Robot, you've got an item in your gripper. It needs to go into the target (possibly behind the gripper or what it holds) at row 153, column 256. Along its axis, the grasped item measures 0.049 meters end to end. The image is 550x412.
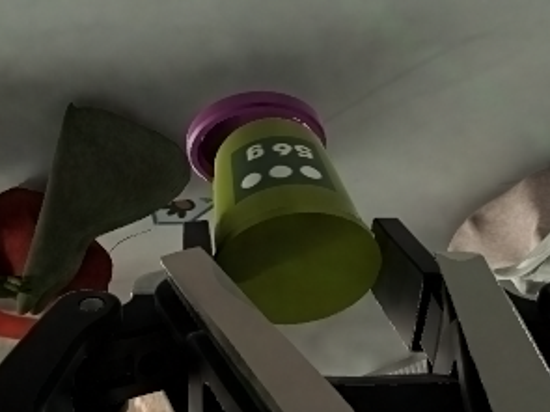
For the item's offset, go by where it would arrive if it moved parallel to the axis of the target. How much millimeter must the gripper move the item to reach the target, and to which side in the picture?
4 mm to the left

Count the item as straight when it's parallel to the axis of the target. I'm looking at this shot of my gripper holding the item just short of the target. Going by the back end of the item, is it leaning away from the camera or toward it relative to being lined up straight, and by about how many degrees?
Toward the camera, 14°

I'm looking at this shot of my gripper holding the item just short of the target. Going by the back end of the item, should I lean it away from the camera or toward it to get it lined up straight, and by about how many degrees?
Away from the camera, 14°

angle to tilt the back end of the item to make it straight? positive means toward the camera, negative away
-14°

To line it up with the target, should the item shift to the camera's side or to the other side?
the other side

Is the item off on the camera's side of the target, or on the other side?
the camera's side

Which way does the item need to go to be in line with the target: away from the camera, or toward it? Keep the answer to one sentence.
It needs to go away from the camera.

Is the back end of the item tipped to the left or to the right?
right

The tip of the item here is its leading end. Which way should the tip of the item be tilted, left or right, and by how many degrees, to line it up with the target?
Right, 3 degrees
